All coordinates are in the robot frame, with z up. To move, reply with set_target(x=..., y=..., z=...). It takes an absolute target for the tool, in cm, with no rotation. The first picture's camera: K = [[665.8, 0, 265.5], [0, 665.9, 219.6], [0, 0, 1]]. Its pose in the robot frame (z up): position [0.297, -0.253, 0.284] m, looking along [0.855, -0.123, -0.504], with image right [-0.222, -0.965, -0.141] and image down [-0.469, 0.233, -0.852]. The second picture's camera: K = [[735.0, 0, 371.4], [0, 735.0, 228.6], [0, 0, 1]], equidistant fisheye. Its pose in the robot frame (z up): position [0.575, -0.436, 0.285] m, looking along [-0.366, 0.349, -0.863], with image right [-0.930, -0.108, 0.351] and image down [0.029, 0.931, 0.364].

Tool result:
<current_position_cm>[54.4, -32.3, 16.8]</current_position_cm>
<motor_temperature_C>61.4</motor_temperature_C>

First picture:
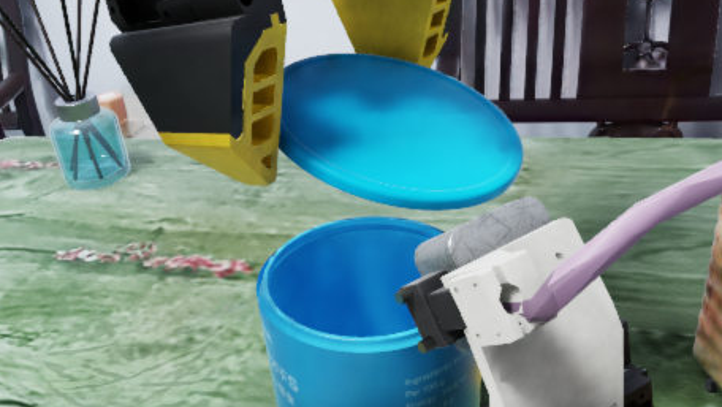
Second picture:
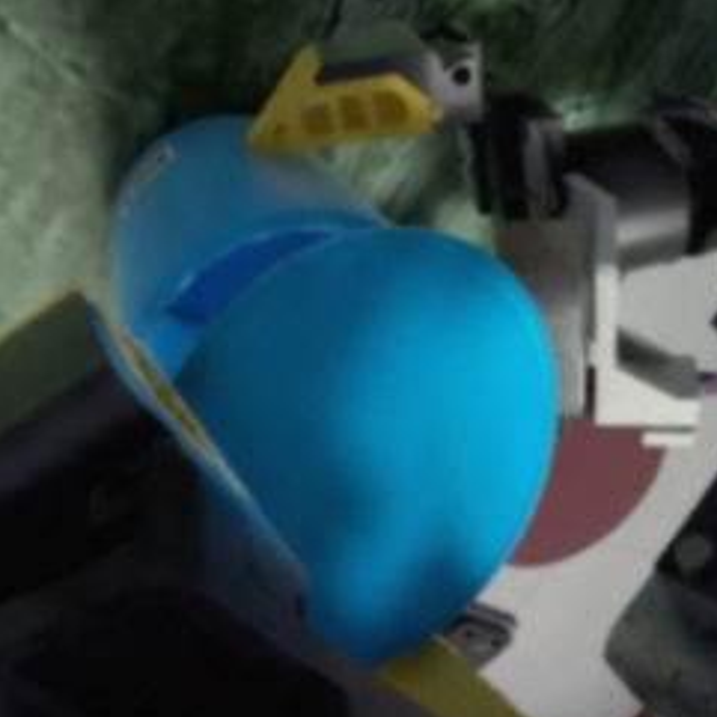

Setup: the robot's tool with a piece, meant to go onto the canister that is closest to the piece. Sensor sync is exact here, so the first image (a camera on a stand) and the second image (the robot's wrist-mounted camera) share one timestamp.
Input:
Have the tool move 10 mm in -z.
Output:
set_target(x=54.4, y=-32.3, z=15.8)
